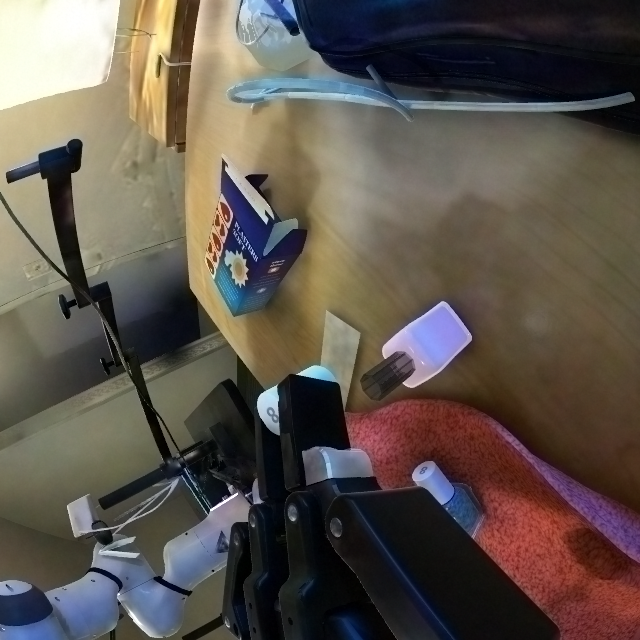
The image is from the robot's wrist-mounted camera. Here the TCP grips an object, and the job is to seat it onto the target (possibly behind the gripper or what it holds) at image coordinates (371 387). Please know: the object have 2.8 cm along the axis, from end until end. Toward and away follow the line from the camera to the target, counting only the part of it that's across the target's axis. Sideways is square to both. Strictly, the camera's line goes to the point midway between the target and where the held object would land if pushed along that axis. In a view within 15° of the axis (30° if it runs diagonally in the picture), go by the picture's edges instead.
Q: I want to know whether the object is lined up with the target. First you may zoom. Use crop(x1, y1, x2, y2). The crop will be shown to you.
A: crop(230, 310, 430, 510)
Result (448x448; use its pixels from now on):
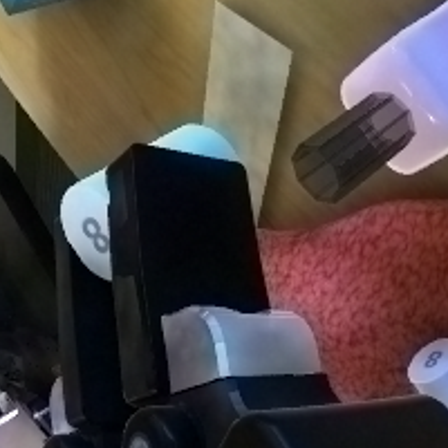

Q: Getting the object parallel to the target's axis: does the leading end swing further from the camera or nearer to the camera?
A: nearer

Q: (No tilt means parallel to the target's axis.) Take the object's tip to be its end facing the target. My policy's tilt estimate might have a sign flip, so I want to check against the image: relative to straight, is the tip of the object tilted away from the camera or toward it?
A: The tip is tilted away from the camera.

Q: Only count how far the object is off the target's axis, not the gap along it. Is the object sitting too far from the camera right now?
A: Yes

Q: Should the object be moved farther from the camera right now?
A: No

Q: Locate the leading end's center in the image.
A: (204, 170)

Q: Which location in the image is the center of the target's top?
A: (317, 174)

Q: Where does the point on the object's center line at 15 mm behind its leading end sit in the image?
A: (149, 203)

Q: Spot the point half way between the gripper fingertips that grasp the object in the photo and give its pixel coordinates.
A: (141, 193)

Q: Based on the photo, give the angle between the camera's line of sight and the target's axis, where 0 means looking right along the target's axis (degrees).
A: 53.9

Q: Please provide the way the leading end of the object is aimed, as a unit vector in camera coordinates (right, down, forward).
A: [0.61, -0.23, 0.76]

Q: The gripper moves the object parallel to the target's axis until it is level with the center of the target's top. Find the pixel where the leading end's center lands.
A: (274, 125)
